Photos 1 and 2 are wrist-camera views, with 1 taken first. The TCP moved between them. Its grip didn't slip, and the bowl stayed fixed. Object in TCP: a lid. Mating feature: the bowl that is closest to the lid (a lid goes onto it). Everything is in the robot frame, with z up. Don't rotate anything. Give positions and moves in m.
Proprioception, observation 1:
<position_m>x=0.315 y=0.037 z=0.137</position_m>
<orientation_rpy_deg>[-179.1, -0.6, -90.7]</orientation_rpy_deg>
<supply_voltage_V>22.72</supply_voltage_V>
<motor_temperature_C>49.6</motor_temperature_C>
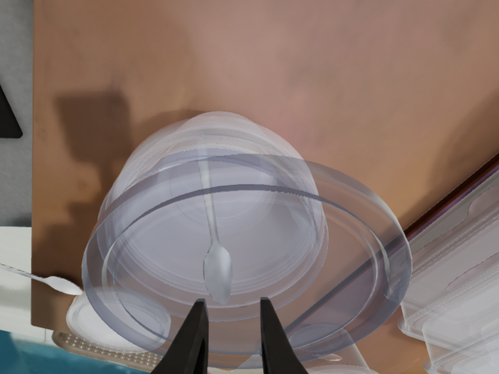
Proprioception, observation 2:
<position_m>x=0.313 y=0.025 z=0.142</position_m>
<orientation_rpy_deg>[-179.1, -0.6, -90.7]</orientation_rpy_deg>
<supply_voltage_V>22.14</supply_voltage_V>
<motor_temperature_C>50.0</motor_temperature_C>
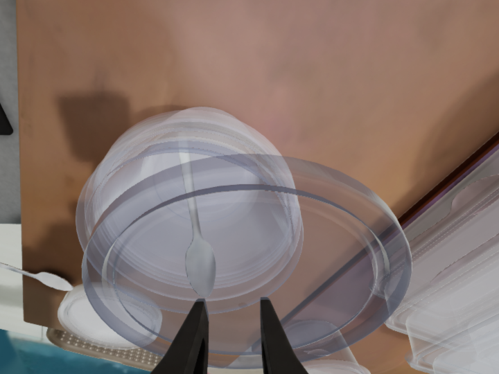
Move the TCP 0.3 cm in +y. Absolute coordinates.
x=0.313 y=0.028 z=0.142
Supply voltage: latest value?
22.14 V
